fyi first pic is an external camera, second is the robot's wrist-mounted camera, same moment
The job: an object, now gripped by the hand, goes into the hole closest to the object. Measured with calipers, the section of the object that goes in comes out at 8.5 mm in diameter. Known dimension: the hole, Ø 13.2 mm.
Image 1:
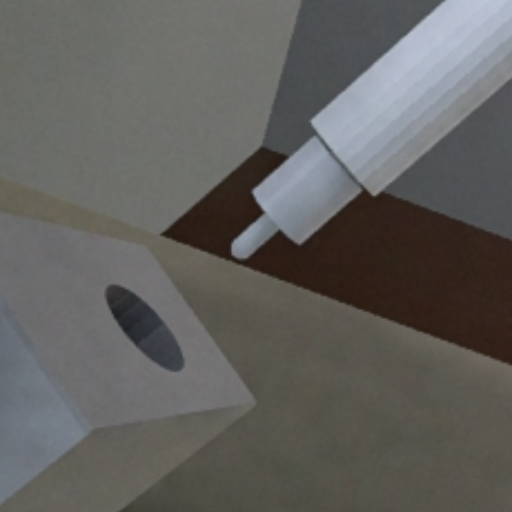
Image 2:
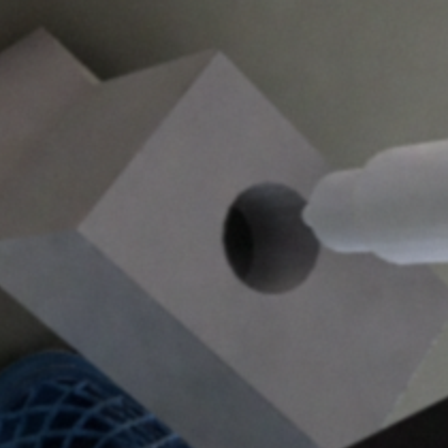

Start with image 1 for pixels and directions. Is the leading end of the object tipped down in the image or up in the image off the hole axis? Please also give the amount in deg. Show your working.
Leading end at [233, 255]
30 mm back along its center line: [418, 92]
If it were straight, that would be at [425, 100]
The difference has a component of 10.0 px up in the image
At about 8.56 px/mm, that's 10.0 / 8.56 = 1.2 mm
Its back end leans asin(1.2 / 30) = 2° that way, so its leading end points down in the image
Answer: 2° down

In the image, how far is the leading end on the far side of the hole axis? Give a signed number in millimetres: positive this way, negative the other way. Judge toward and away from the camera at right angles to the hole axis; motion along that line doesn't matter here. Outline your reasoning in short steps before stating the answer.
Image 1: leading end at [233, 255], hole at [145, 327]
Image 2: leading end at [307, 215], hole at [272, 238]
Let g be the gap along the axis, d the offset away from image 1's camera, and s the offset downward in image 1
s ≈ -0.1 mm
In image 1 it looks 13.8 mm out along the axis: 0.94 g + 0.34 d = 13.8
In image 2 it looks 4.1 mm out along the axis: 0.54 g - 0.73 d + 0.42 s = 4.1
Solving: g = 13.2 mm, d = 4.1 mm
Answer: +4.1

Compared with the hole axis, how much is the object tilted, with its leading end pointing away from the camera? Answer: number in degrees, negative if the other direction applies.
-1
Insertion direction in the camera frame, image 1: [-0.79, 0.60, 0.15]
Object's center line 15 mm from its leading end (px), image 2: [384, 207]
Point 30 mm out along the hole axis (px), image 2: [430, 218]
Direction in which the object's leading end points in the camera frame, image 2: [-0.67, 0.05, 0.75]
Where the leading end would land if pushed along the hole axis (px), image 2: [243, 224]
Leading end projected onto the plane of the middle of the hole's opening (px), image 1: [154, 320]
